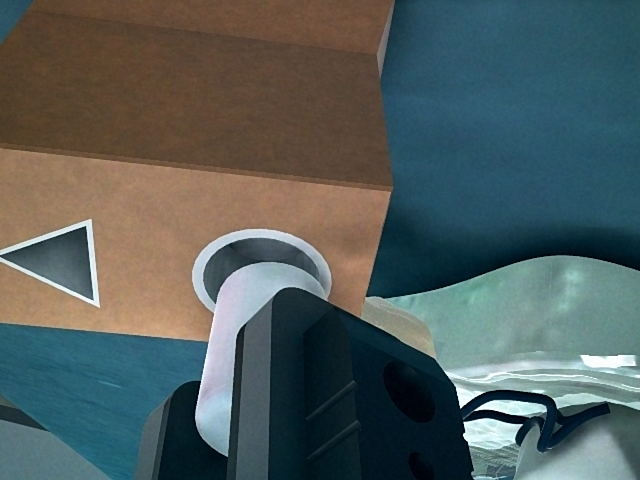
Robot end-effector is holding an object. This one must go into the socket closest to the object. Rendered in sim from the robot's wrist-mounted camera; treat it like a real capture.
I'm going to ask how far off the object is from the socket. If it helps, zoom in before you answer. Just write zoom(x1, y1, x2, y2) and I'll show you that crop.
zoom(110, 100, 380, 370)
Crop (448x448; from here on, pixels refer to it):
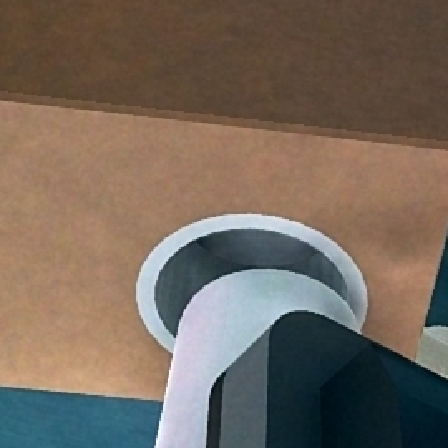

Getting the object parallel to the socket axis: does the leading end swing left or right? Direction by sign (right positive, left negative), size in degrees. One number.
-1

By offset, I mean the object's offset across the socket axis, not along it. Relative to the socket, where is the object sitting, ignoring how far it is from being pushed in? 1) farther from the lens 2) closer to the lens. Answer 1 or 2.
1

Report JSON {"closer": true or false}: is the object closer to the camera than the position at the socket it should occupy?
{"closer": false}

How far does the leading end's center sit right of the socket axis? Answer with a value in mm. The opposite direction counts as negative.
2

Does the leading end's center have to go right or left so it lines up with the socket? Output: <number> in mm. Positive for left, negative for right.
2

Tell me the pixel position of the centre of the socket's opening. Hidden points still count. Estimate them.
[252, 302]

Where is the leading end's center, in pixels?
[271, 328]

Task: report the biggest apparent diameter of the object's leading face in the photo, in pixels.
182 px

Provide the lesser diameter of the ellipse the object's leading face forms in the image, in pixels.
128 px

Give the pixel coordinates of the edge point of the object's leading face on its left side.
[180, 320]

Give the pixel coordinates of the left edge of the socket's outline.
[154, 294]

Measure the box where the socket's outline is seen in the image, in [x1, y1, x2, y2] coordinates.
[155, 228, 349, 368]

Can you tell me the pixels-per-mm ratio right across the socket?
12.5

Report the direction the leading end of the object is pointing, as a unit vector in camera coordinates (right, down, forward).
[0.03, -0.65, 0.76]

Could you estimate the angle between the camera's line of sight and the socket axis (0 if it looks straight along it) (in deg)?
44 deg

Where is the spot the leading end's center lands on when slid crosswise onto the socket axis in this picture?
[251, 308]

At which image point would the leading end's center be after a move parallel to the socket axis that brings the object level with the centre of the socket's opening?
[271, 323]
